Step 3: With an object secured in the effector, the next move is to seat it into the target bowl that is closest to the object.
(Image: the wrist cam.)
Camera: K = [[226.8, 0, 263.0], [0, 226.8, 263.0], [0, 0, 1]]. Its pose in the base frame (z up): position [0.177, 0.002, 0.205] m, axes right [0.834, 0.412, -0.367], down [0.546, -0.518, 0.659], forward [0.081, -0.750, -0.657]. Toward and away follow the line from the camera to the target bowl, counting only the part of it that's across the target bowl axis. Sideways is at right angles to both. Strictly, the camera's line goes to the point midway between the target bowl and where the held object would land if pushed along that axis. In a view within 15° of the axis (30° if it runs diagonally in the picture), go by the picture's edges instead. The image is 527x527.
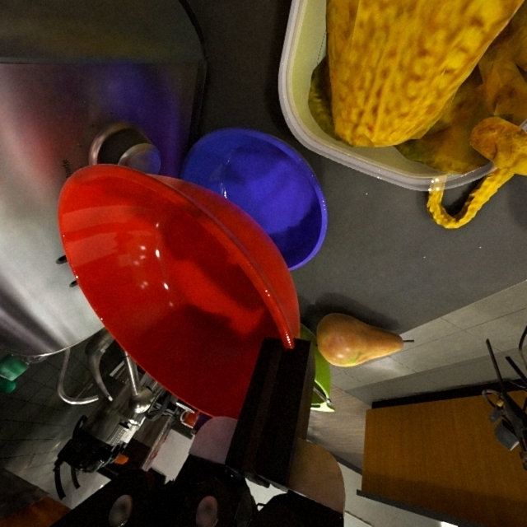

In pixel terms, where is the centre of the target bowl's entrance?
[247, 215]
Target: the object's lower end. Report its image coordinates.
[218, 275]
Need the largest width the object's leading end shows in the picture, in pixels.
156
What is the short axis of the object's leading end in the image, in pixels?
102
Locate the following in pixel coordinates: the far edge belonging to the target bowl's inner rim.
[221, 252]
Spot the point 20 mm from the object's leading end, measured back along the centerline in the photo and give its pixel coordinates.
[196, 292]
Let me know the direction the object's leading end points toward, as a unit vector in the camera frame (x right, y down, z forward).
[0.46, -0.45, 0.76]
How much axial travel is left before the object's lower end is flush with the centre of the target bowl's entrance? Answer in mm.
80 mm
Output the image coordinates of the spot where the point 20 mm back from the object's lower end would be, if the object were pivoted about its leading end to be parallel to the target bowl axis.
[201, 298]
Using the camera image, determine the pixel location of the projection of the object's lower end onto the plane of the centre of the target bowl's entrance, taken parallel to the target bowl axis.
[264, 211]
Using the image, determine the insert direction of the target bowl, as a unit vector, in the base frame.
[0.00, 0.00, -1.00]
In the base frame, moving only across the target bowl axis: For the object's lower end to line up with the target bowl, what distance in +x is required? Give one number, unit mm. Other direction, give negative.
-11
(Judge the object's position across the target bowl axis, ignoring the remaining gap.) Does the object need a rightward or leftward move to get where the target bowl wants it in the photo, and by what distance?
Leftward, 9 mm
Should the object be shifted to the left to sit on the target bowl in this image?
Yes
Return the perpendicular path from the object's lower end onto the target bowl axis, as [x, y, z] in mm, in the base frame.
[-10.8, -15.0, 0.0]
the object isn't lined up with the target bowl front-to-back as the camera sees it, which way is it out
forward, toward the camera
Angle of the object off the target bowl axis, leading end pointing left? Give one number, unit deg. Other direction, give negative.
-12
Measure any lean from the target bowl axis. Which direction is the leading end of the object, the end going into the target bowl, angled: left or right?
right
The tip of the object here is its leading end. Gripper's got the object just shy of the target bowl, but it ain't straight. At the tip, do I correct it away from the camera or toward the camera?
Toward
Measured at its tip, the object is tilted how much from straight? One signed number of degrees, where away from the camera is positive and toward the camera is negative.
+7°
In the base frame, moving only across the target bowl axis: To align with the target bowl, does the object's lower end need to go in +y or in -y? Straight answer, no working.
-y
